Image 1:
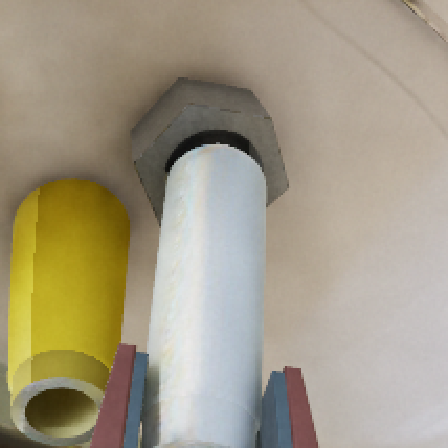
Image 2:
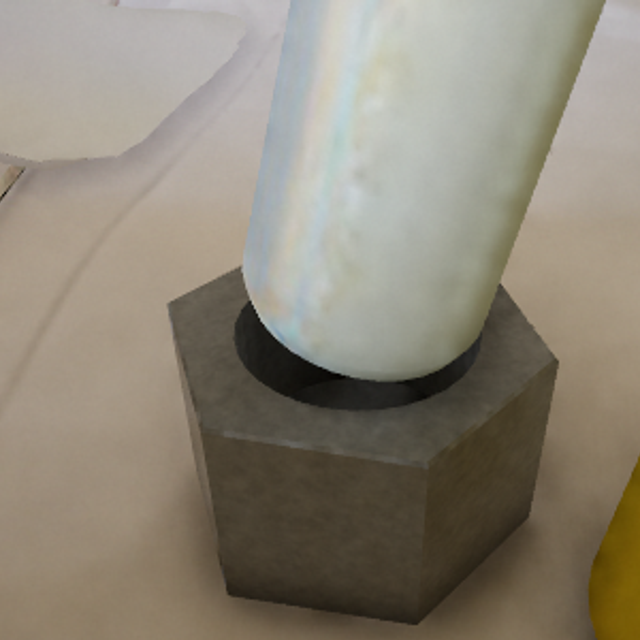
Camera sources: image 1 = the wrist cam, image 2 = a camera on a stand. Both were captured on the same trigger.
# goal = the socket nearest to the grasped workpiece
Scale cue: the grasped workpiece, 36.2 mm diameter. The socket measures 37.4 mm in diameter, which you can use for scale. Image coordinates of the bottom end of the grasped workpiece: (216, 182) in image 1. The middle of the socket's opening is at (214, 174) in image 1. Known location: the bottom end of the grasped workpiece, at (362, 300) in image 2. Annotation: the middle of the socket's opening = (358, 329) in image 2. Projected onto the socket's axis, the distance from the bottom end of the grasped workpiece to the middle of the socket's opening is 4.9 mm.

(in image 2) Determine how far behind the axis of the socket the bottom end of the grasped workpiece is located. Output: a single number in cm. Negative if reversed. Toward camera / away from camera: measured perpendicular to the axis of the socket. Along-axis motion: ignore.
0.06
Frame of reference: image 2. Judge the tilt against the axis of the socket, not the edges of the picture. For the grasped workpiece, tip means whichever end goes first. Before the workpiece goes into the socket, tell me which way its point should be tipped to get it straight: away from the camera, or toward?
Toward
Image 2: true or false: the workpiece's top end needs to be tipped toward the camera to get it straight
false
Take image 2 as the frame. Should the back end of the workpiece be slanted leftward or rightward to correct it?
It should be slanted leftward.
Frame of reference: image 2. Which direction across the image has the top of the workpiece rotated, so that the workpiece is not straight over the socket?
Right
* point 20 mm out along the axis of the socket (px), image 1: (222, 198)
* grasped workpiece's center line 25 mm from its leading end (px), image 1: (214, 222)
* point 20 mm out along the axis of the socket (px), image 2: (358, 211)
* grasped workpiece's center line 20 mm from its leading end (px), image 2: (394, 187)
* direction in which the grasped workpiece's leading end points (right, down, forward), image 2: [-0.26, 0.65, 0.71]
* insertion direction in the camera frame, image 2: [-0.05, 0.74, 0.68]
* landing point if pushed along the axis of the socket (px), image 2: (362, 326)
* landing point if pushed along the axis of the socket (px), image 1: (214, 176)
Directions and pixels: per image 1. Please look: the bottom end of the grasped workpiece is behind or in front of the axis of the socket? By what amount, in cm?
0.08 cm behind
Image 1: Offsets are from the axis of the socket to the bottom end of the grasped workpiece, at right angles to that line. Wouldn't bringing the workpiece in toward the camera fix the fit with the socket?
Yes
